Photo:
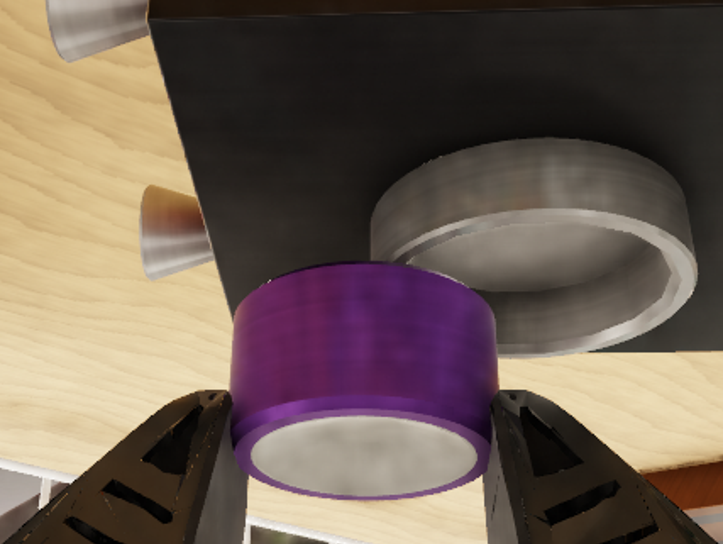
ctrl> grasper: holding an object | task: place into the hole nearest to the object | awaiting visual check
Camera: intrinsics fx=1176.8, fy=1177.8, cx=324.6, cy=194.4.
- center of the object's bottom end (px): (363, 320)
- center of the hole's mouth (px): (531, 294)
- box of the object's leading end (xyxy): [234, 255, 494, 373]
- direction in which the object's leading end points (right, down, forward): [0.02, -0.84, 0.54]
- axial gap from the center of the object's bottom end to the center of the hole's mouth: 3 mm
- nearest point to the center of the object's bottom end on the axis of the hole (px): (534, 331)
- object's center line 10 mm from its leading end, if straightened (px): (363, 460)
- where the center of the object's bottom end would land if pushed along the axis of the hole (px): (363, 282)
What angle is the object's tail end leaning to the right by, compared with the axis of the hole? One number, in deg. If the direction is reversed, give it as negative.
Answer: 0.1
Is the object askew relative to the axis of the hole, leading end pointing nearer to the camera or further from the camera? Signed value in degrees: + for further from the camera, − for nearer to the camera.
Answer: 1.0
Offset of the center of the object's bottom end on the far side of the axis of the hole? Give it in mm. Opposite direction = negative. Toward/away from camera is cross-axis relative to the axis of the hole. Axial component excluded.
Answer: -3
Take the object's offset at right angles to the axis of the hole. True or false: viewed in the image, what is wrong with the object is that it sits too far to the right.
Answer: False
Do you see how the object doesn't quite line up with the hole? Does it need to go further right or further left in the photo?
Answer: It needs to go further right.
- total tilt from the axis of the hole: 1.0°
